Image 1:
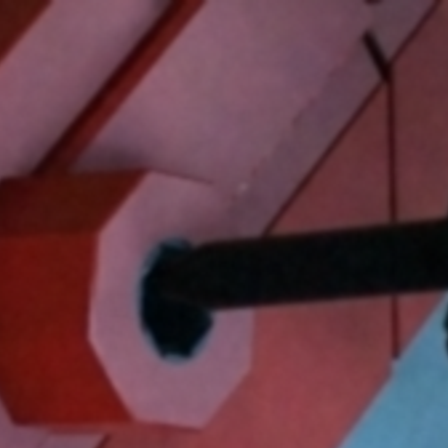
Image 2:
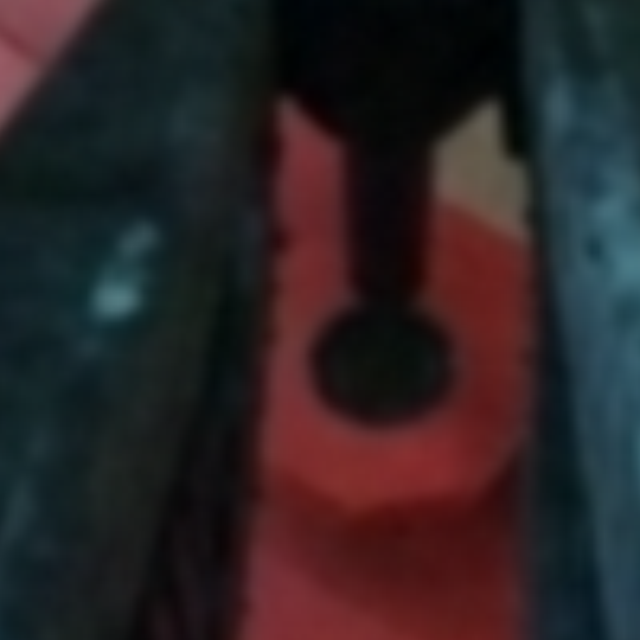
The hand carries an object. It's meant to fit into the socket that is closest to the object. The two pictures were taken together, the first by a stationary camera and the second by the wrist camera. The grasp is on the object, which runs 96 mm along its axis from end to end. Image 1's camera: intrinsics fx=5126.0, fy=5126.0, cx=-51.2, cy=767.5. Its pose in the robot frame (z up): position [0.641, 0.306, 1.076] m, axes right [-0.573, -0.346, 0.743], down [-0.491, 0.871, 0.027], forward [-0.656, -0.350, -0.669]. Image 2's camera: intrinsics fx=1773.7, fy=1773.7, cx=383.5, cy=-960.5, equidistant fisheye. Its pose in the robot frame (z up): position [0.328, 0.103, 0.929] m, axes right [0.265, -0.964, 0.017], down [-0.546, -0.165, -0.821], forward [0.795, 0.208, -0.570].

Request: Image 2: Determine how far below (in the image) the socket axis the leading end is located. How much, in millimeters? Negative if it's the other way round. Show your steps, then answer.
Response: Leading end at [386, 301], socket at [381, 363]
Gap along the axis ≈ 2.3 mm
Pushed straight in, it lands at [386, 308]
Its miss has a component of 54.8 px toward the top of the picture
Scale that way ≈ 12.33 px/mm
Offset = 54.8 / 12.33 = 4.4 mm
Answer: -4.4
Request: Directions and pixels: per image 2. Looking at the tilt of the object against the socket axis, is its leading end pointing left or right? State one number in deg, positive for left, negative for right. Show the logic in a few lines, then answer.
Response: Leading end at [386, 301]
30 mm back along its center line: [388, 119]
If it were straight, that would be at [396, 180]
The difference has a component of 8.1 px left
At about 17.17 px/mm, that's 8.1 / 17.17 = 0.5 mm
Its back end leans asin(0.5 / 30) = 1° that way, so its leading end points right
Answer: -1
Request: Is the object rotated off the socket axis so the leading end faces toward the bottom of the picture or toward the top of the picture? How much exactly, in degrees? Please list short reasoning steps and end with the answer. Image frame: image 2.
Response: Leading end at [386, 301]
30 mm back along its center line: [388, 119]
If it were straight, that would be at [396, 180]
The difference has a component of 62.8 px toward the top of the picture
At about 15.17 px/mm, that's 62.8 / 15.17 = 4.1 mm
Its back end leans asin(4.1 / 30) = 8° that way, so its leading end points toward the bottom of the picture
Answer: 8° down
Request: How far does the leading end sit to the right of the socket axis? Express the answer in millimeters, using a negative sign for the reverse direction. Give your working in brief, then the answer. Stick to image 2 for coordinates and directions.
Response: Leading end at [386, 301], socket at [381, 363]
Gap along the axis ≈ 2.3 mm
Pushed straight in, it lands at [386, 308]
Its miss has a component of 4.5 px right
Scale that way ≈ 13.87 px/mm
Offset = 4.5 / 13.87 = 0.3 mm
Answer: 0.3
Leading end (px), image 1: [165, 280]
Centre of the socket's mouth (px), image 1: [176, 301]
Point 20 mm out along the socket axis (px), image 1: [359, 293]
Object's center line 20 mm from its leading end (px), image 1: [328, 265]
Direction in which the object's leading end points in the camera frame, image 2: [0.00, 0.89, 0.45]
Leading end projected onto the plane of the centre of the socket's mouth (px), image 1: [145, 281]
